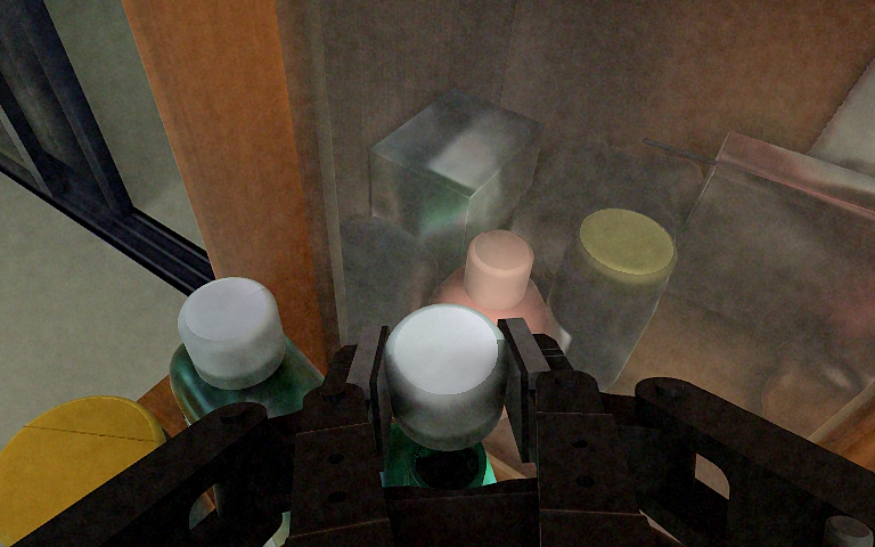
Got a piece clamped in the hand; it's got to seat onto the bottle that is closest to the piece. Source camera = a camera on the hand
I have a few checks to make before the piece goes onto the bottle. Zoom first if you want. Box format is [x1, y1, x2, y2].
[290, 250, 550, 510]
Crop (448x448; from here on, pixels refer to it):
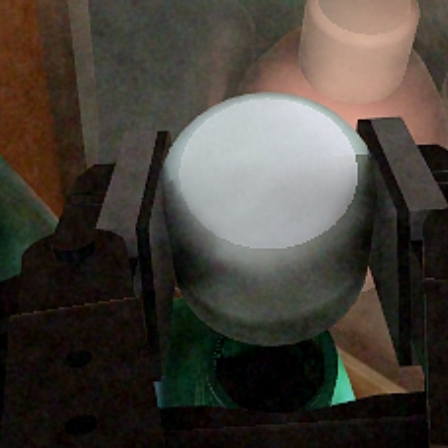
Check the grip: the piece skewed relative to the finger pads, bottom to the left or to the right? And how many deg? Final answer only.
0°
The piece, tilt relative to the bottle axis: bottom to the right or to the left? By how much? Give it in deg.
Right, 5°
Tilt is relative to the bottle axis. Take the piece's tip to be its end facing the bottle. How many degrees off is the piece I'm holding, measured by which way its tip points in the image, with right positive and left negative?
5°
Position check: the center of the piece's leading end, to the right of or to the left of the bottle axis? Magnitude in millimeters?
Left, 3 mm
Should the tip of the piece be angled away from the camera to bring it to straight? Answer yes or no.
no
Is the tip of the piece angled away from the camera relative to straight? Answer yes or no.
yes
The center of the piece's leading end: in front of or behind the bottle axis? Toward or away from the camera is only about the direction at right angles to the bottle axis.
Behind
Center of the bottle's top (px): x=270, y=359
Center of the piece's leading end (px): x=270, y=252
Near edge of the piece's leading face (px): x=255, y=345
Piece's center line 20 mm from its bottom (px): x=268, y=184
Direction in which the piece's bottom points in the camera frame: [0.03, 0.65, 0.76]
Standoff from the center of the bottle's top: 12 mm
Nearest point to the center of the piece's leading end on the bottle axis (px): x=276, y=323
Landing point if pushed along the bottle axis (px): x=265, y=290
